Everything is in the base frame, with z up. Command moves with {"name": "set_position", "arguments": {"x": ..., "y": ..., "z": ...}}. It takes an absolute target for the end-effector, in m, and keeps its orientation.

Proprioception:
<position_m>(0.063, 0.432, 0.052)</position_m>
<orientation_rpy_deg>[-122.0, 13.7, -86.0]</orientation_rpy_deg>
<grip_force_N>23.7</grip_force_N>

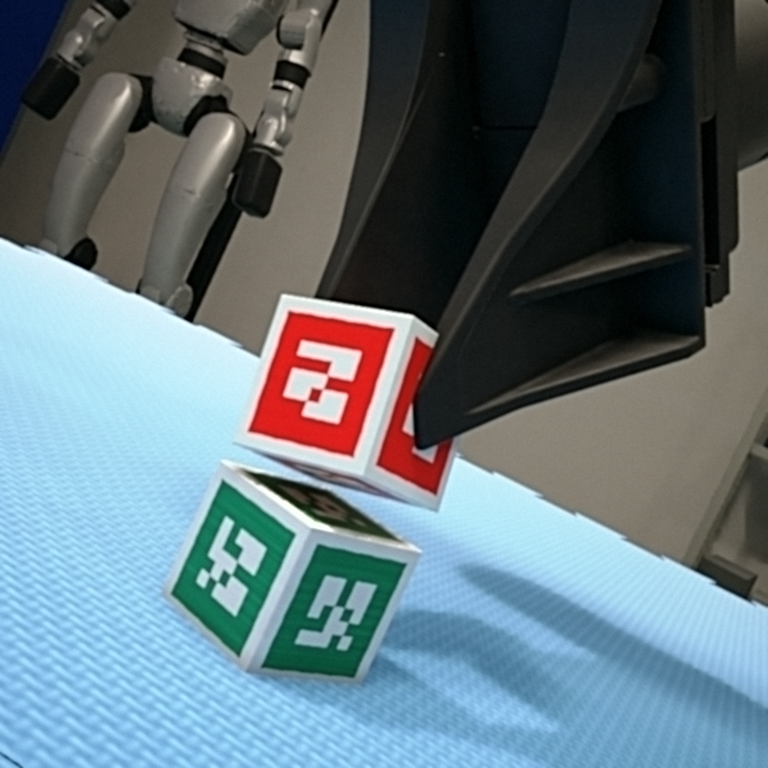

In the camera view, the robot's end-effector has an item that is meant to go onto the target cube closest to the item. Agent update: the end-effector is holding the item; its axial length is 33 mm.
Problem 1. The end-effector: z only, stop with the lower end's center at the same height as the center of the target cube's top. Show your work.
Now at (0.063, 0.432, 0.052)
Move by (0.000, 0.000, -0.006)
x: 0.063 + 0.000 = 0.063
y: 0.432 + 0.000 = 0.432
z: 0.052 - 0.006 = 0.046
Answer: {"name": "set_position", "arguments": {"x": 0.063, "y": 0.432, "z": 0.046}}
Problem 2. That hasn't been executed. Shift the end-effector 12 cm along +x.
{"name": "set_position", "arguments": {"x": 0.183, "y": 0.432, "z": 0.052}}
